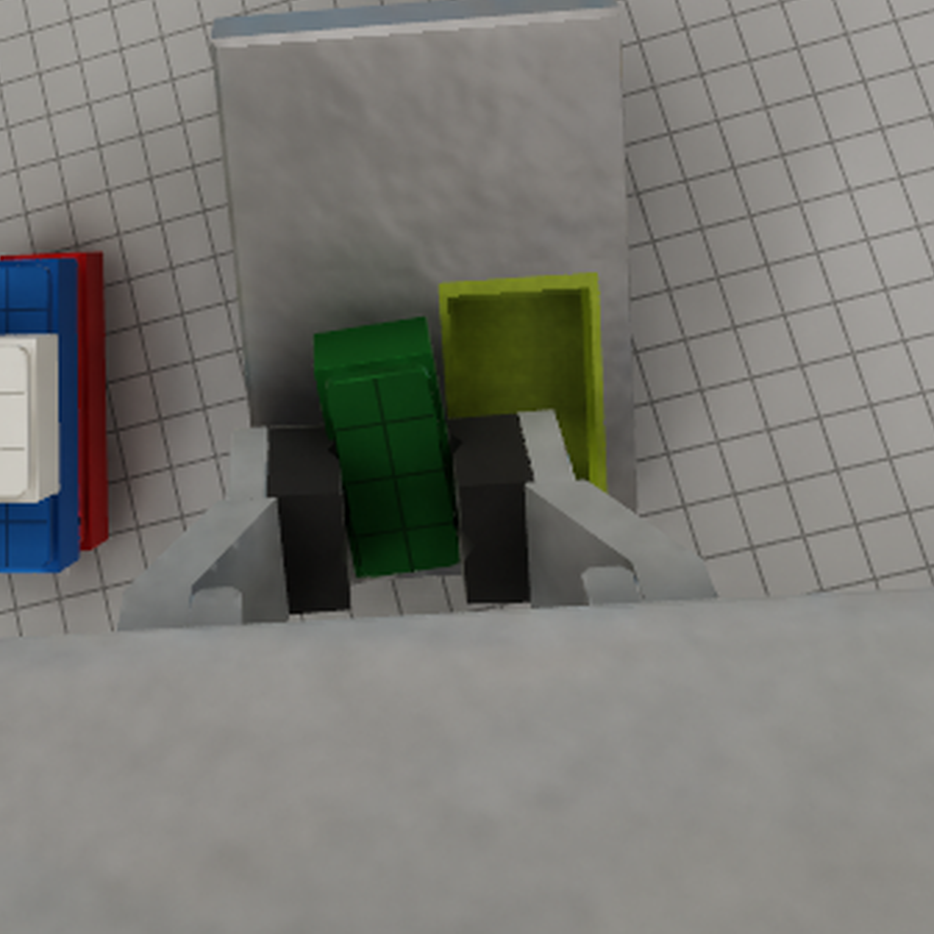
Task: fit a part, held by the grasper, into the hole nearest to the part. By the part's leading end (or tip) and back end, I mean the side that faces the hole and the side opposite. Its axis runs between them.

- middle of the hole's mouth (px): (525, 407)
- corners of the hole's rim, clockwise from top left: (447, 296), (590, 287), (599, 514), (463, 522)
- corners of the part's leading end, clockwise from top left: (312, 333), (426, 315), (463, 517), (353, 533)
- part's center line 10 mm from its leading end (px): (393, 469)
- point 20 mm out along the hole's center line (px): (549, 496)
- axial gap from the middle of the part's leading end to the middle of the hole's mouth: 1.5 mm
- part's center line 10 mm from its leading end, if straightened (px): (393, 470)
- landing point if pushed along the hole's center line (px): (388, 421)

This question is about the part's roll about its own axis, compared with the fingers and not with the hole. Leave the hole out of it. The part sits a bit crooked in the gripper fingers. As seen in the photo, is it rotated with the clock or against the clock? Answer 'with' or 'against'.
against

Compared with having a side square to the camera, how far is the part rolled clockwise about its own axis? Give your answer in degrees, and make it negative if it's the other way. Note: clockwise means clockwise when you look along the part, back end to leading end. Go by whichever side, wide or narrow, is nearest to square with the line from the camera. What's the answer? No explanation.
-4

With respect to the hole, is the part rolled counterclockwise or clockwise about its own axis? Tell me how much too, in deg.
6° counterclockwise

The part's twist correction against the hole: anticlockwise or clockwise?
The twist correction is clockwise.
